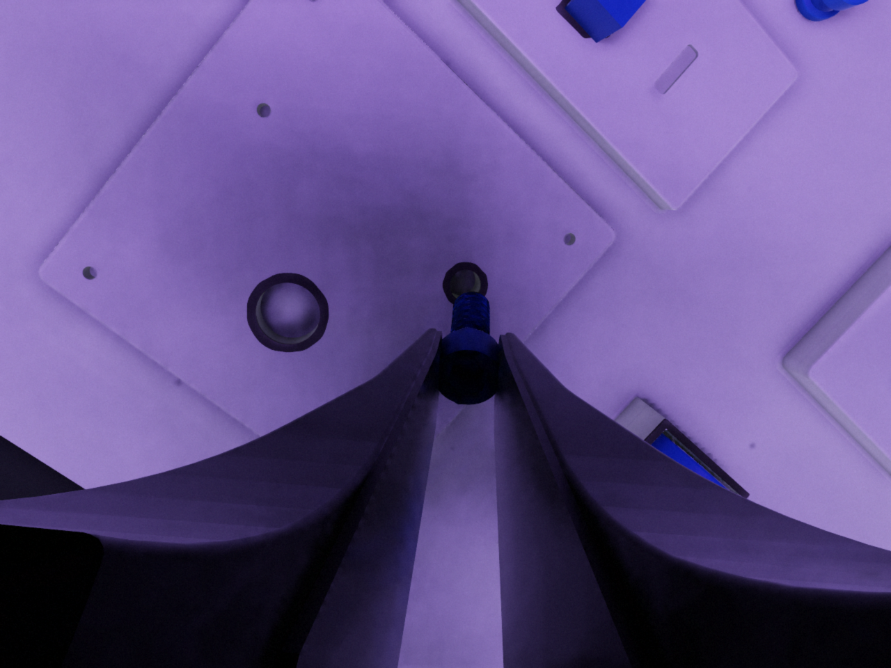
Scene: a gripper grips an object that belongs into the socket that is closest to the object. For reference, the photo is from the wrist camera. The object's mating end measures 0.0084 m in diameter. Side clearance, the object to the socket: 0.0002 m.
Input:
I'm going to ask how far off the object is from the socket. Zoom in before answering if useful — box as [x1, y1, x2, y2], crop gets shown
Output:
[430, 220, 580, 370]
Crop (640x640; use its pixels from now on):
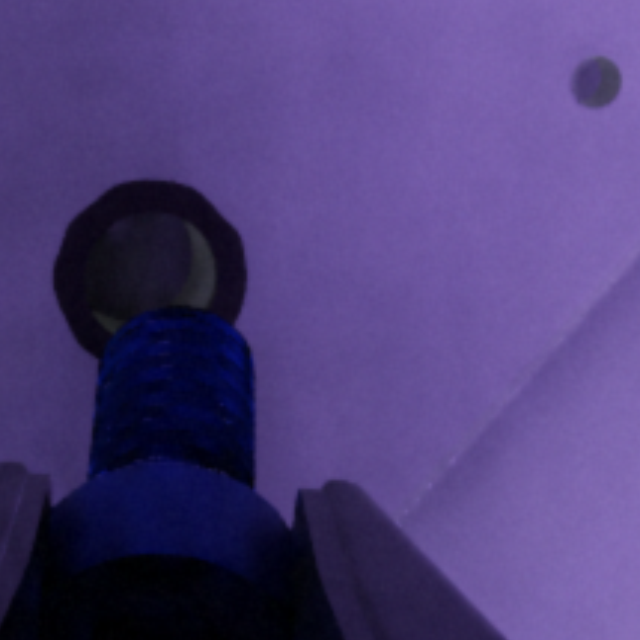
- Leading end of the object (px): [176, 369]
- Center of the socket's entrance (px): [150, 279]
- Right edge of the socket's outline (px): [218, 277]
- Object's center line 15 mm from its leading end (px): [168, 517]
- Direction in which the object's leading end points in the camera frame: [0.06, -0.52, 0.85]
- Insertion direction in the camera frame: [-0.12, -0.23, 0.97]
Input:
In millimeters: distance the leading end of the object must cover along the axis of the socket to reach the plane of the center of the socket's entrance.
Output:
Can't tell exactly from nearly end-on: roughly 21 to 39 mm. A side view would settle it.
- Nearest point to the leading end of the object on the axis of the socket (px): [242, 370]
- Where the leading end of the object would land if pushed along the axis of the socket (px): [96, 277]
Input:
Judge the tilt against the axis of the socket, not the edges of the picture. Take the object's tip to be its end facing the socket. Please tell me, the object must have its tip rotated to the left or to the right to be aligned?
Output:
To the left.
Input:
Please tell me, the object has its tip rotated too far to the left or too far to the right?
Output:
Too far to the right.
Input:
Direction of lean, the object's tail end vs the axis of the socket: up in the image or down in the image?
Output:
Down
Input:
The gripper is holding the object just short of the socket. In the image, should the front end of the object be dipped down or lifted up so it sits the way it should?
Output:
down
